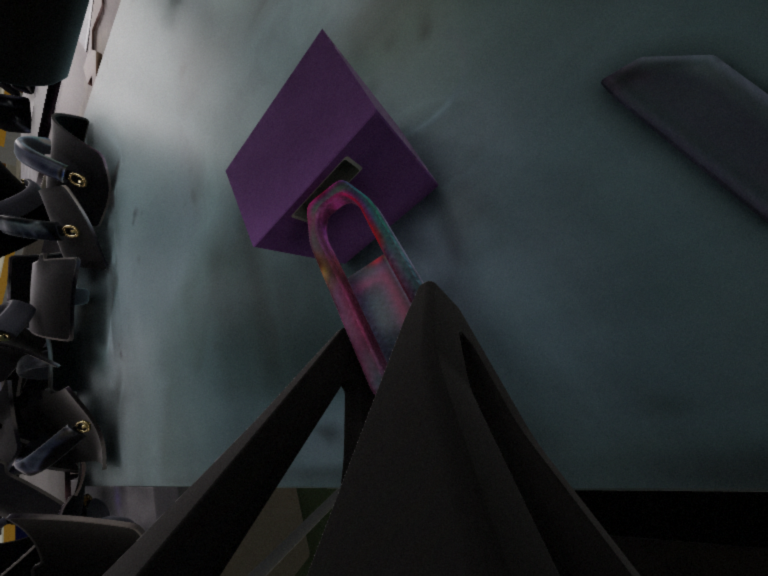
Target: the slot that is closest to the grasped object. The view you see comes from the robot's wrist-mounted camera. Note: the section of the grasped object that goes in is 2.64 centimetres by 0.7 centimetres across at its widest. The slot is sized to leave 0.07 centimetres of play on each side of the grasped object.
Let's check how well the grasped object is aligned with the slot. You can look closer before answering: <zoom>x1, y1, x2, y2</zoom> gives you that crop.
<zoom>180, 110, 480, 410</zoom>
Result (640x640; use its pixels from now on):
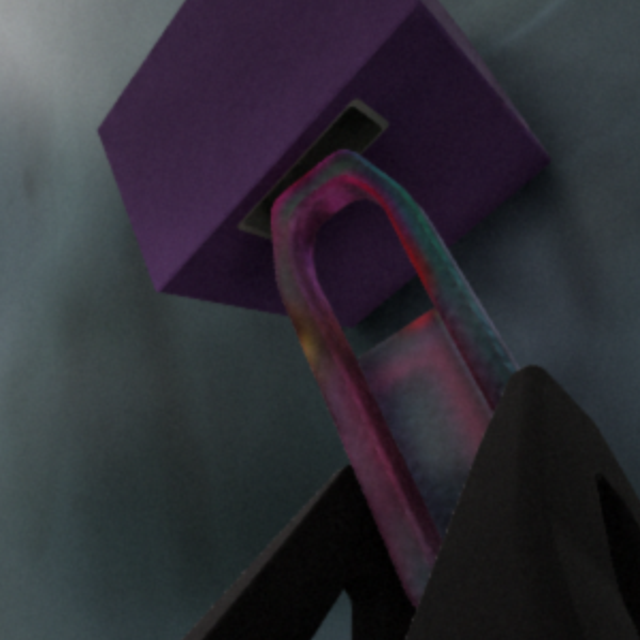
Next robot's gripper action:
Turn the grasped object 11 deg counterclockwise, as seen from its tail end. Then guide it straight in.
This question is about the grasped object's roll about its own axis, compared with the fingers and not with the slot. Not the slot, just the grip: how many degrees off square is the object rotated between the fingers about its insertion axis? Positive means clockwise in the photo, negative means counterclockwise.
14°
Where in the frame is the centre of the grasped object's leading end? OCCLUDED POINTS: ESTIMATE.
(316, 182)
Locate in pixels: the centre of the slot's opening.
(311, 177)
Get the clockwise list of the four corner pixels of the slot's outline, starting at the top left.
(351, 104), (384, 128), (278, 236), (241, 223)
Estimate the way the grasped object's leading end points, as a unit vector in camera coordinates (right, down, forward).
[-0.44, -0.85, 0.30]
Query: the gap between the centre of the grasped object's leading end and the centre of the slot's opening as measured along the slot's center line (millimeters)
1.2
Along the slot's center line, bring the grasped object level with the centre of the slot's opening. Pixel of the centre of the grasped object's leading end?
(313, 177)
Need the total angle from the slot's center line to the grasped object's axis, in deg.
0
